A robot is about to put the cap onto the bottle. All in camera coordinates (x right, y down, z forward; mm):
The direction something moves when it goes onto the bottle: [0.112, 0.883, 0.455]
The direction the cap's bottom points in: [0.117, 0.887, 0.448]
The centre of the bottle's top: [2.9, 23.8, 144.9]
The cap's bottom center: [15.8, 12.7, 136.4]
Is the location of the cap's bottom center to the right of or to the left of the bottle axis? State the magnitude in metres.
right, 0.0144 m
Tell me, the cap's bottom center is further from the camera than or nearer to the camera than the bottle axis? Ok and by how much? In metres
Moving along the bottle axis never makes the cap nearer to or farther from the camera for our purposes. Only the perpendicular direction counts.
nearer, 0.0024 m
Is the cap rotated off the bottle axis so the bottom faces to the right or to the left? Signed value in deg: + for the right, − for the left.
0
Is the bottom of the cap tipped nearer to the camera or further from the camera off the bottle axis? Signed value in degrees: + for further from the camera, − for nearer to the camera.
0
